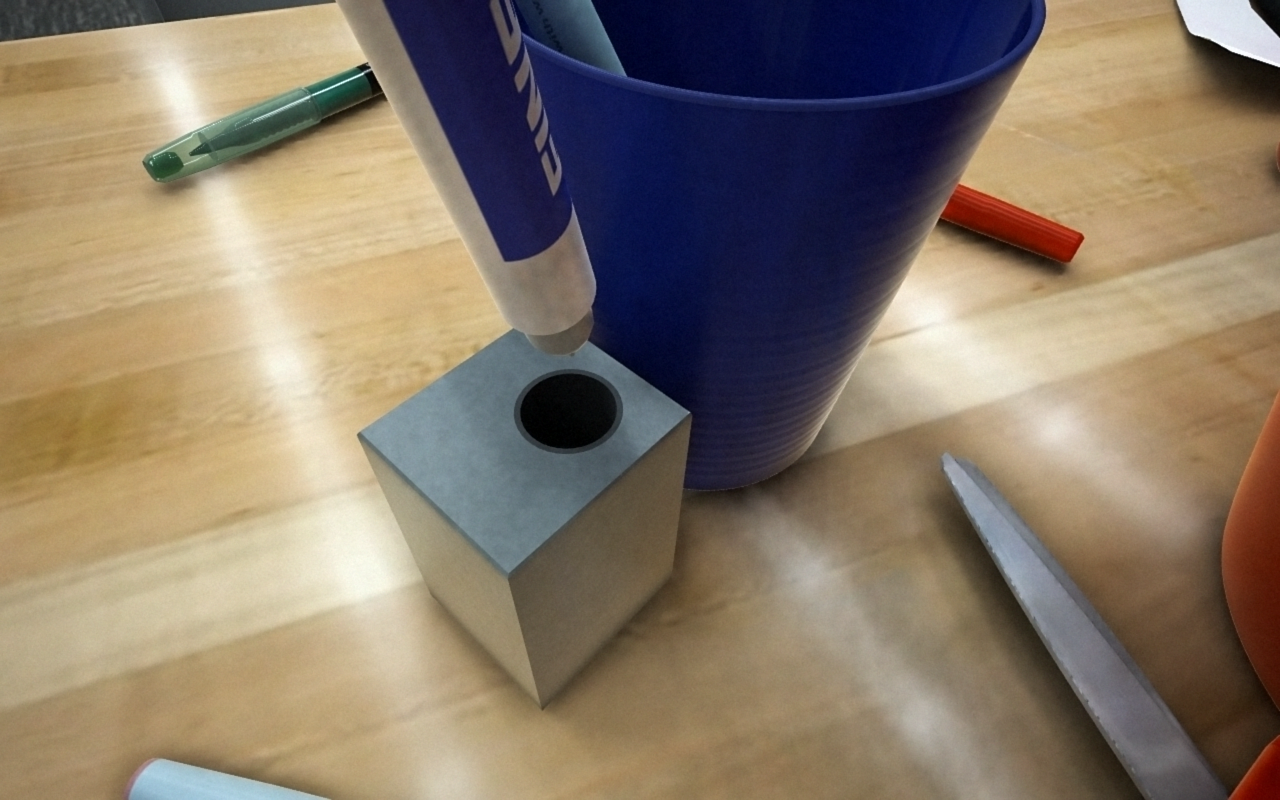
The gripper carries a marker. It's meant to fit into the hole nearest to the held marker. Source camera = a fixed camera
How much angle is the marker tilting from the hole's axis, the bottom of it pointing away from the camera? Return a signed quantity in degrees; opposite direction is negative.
13
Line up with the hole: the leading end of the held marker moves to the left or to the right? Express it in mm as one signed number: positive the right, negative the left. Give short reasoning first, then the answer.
Bottom at (571,354), hole at (568,409)
Gap along the axis ≈ 11.2 mm
Pushed straight in, it lands at (575,406)
Its miss has a component of 7.0 px to the right
Scale that way ≈ 6.91 px/mm
Offset = 7.0 / 6.91 = 1.0 mm
Answer: -1.0
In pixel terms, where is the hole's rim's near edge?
(571,448)
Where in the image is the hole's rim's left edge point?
(520,413)
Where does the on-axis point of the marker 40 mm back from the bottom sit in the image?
(479,124)
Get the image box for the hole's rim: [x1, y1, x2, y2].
[520, 373, 616, 448]
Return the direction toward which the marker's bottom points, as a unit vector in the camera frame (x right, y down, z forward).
[0.11, 0.42, 0.90]
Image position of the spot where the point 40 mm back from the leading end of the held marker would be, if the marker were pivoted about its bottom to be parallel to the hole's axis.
(550,53)
